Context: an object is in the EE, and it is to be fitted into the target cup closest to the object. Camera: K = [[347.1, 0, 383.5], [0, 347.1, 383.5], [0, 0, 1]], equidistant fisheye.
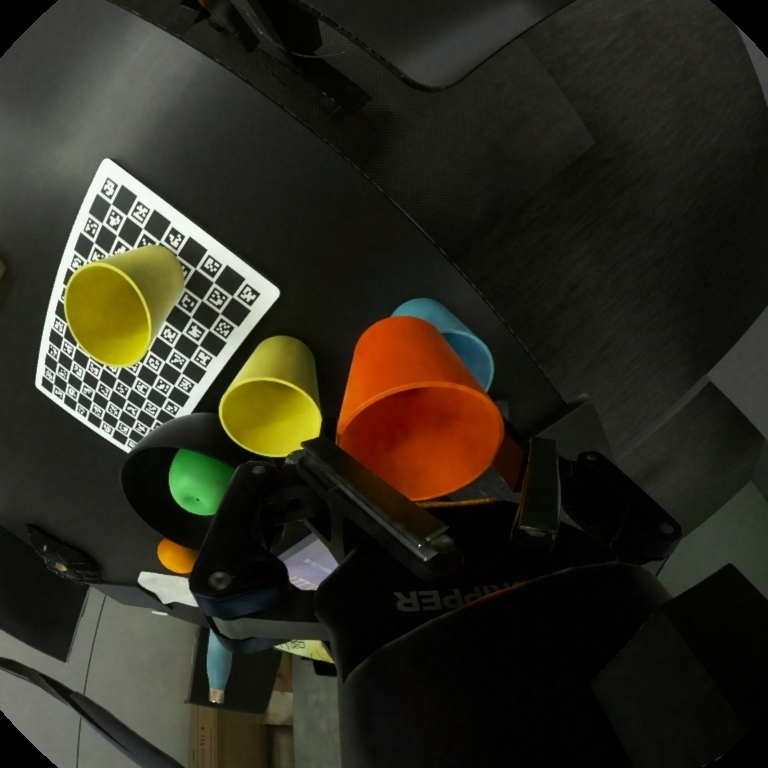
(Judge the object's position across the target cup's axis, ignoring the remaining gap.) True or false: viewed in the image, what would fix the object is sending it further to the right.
True

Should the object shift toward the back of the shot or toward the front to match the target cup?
Toward the back
